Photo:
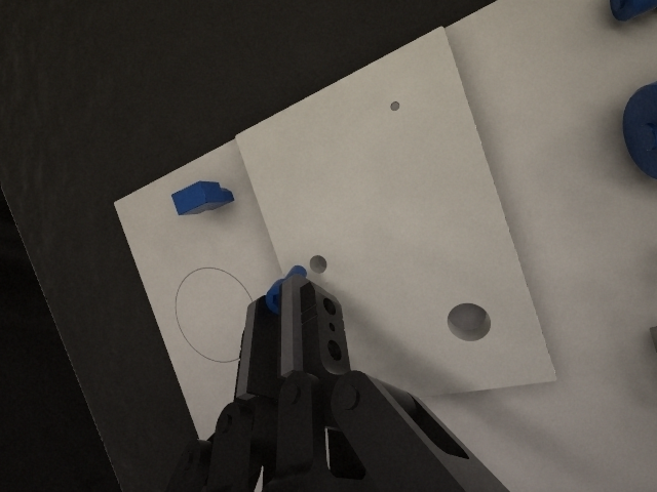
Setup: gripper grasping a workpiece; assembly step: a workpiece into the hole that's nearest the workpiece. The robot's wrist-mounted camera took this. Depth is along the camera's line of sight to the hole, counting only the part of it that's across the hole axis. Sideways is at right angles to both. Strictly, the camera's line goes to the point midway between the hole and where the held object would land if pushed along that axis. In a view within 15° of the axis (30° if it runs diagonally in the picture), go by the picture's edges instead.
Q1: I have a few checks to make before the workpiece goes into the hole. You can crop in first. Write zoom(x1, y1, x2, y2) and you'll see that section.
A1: zoom(260, 220, 370, 330)
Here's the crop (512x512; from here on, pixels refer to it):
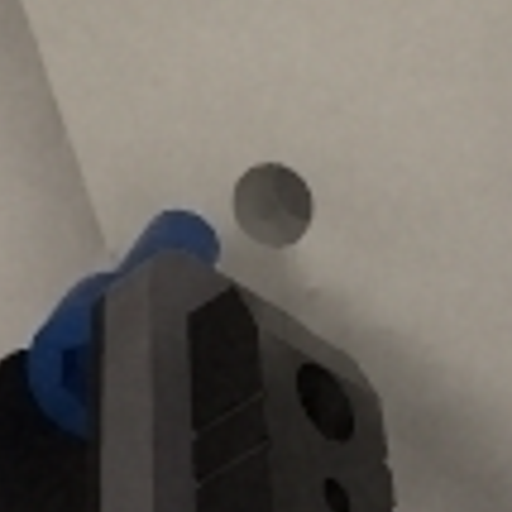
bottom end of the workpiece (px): [182, 243]
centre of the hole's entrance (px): [271, 206]
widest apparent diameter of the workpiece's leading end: 79 px
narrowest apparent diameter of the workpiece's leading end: 69 px
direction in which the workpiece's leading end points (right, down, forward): [0.17, -0.33, 0.93]
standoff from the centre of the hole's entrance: 12.3 mm
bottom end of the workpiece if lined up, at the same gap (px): [226, 231]
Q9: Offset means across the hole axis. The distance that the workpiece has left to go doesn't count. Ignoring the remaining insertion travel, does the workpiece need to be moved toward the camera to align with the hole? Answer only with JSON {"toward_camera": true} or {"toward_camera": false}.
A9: {"toward_camera": true}
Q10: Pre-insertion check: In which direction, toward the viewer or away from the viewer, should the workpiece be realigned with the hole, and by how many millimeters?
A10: Toward the viewer, 4.8 mm
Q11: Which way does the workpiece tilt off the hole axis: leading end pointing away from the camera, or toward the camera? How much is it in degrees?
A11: Unclear from this view: probably between 21 degrees toward and 16 degrees away. I'd look again from closer, or from another side.
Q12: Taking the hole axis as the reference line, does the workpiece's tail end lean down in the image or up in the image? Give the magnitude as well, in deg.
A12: Can't tell exactly from this view: somewhere between 3 degrees up and 35 degrees down. A closer look or another angle would help.
